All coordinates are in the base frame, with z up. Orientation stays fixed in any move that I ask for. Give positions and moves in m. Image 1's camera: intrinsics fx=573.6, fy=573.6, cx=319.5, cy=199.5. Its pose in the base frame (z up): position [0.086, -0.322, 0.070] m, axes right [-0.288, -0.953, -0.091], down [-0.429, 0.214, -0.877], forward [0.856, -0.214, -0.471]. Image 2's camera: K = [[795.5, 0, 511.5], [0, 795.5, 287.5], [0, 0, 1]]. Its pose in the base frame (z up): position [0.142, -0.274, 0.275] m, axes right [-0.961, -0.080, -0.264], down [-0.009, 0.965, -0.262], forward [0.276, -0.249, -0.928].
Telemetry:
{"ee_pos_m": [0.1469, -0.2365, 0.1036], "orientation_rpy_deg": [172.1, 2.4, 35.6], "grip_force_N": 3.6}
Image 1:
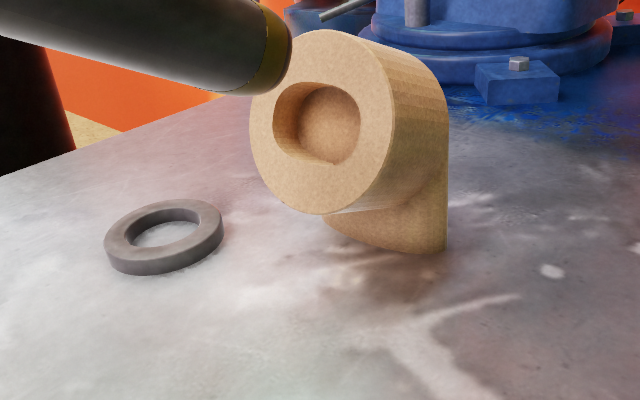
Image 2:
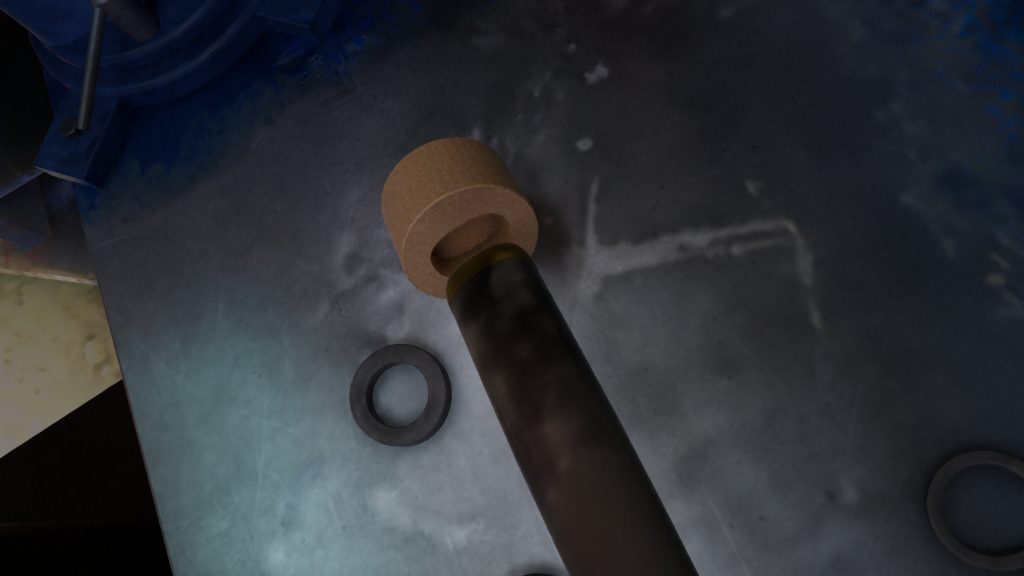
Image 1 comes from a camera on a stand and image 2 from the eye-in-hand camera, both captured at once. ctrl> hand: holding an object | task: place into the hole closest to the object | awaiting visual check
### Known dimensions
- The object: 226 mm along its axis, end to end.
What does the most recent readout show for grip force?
3.6 N

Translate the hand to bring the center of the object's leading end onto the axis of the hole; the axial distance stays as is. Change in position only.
[-0.0012, 0.0061, -0.0137]

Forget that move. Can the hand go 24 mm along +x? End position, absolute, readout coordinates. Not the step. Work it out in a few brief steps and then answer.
Now at [0.1469, -0.2365, 0.1036]
Move by [0.0240, 0.0000, 0.0000]
x: 0.1469 + 0.0240 = 0.1709
y: -0.2365 + 0.0000 = -0.2365
z: 0.1036 + 0.0000 = 0.1036
Answer: [0.1709, -0.2365, 0.1036]
